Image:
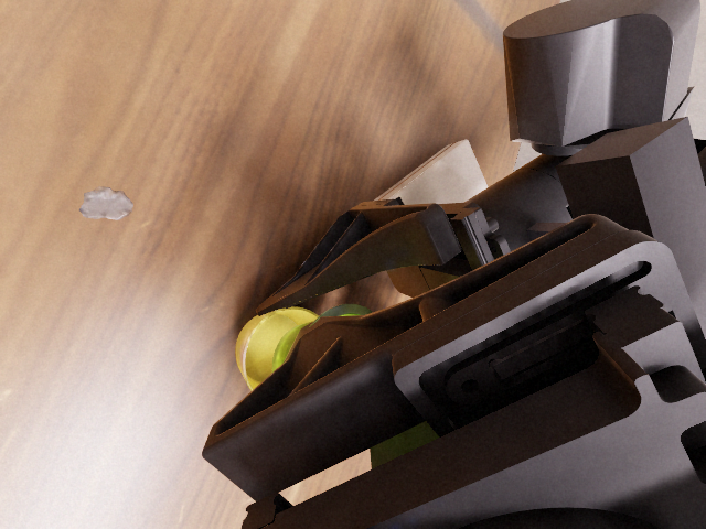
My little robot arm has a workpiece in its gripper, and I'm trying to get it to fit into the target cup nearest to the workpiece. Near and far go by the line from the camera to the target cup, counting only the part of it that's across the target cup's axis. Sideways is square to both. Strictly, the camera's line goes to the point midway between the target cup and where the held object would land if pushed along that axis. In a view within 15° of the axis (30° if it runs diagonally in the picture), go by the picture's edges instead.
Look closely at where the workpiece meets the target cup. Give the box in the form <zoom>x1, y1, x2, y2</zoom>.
<zoom>200, 230, 400, 430</zoom>
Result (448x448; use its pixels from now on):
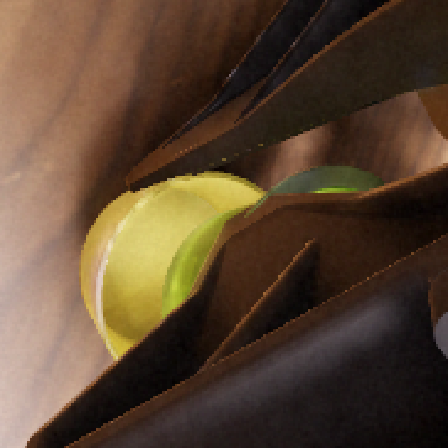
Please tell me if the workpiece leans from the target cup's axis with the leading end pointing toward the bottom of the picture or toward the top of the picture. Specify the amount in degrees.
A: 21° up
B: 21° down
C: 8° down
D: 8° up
C
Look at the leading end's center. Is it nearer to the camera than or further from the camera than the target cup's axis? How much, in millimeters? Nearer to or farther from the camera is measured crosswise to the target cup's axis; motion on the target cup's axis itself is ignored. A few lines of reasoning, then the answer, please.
Leading end at [237, 297], target cup at [204, 283]
Gap along the axis ≈ 12.7 mm
Pushed straight in, it lands at [213, 286]
Its miss has a component of 9.3 px further from the camera
Scale that way ≈ 3.77 px/mm
Offset = 9.3 / 3.77 = 2.5 mm
So: Further, 2.5 mm
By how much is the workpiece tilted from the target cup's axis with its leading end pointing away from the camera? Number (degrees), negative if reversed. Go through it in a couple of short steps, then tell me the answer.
Leading end at [237, 297]
10 mm back along its center line: [263, 301]
If it were straight, that would be at [258, 306]
The difference has a component of 2.6 px further from the camera
At about 3.99 px/mm, that's 2.6 / 3.99 = 0.7 mm
Its tail end leans asin(0.7 / 10) = 4° that way, so its leading end points nearer to the camera
So: -4
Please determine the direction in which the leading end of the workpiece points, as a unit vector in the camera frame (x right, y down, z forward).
[-0.65, 0.11, 0.75]
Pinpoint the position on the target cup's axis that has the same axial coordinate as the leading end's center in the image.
[228, 293]
